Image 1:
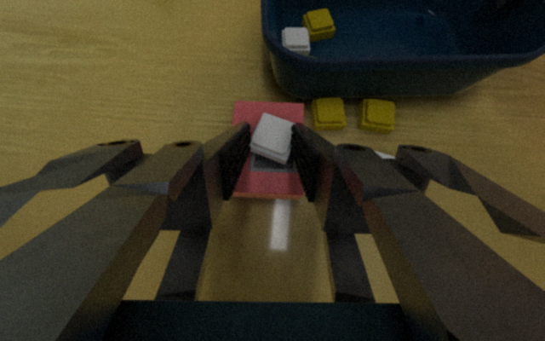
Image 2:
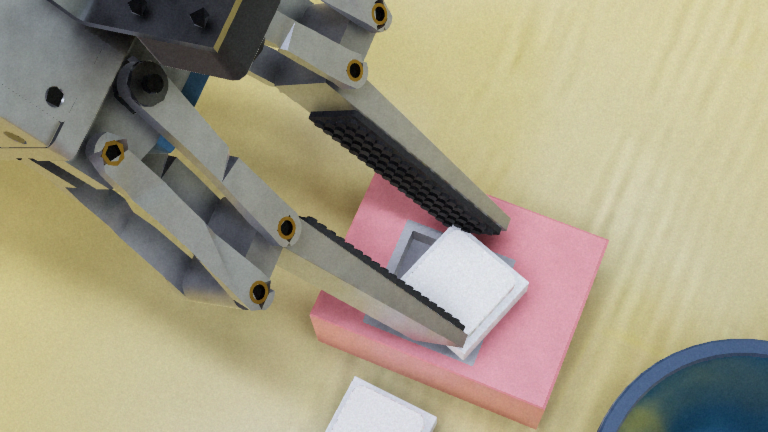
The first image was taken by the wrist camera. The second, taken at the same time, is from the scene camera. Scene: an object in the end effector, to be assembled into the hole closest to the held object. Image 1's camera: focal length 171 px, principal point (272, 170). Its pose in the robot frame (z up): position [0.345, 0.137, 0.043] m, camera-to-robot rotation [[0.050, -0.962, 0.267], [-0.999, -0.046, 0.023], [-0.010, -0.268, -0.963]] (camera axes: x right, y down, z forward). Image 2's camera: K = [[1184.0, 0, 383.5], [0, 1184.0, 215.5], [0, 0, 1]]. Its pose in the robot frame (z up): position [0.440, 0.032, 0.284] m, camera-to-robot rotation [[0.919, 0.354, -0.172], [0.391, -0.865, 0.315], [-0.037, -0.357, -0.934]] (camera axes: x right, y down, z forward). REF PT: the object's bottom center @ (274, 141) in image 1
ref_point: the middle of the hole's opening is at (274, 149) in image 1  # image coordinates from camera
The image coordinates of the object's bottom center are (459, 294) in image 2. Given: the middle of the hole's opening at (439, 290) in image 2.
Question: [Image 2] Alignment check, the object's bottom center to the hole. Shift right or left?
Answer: left
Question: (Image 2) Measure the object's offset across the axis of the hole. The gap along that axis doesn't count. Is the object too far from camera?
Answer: No
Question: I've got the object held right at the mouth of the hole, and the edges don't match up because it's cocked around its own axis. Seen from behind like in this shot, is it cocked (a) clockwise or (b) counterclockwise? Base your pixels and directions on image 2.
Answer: a
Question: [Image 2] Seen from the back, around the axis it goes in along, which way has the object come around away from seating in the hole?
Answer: Clockwise
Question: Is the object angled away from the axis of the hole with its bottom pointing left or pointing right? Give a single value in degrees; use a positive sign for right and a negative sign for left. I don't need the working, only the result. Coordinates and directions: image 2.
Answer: 0
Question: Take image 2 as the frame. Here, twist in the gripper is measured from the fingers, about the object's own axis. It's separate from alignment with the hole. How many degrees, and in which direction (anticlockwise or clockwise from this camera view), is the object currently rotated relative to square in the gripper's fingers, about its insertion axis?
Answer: 22°, clockwise
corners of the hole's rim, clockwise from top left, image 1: (256, 130), (295, 132), (294, 169), (253, 167)
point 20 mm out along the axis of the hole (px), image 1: (275, 138)
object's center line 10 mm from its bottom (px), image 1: (274, 135)
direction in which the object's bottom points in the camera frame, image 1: [0.00, 0.27, 0.96]
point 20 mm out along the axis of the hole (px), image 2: (440, 271)
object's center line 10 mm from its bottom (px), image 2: (459, 285)
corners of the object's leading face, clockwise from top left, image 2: (454, 230), (527, 290), (463, 361), (391, 297)
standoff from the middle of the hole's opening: 1.7 mm
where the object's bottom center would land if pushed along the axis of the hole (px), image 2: (458, 295)
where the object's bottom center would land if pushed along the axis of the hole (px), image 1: (274, 141)
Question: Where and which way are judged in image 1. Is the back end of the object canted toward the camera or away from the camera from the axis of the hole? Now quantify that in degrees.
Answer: 0°
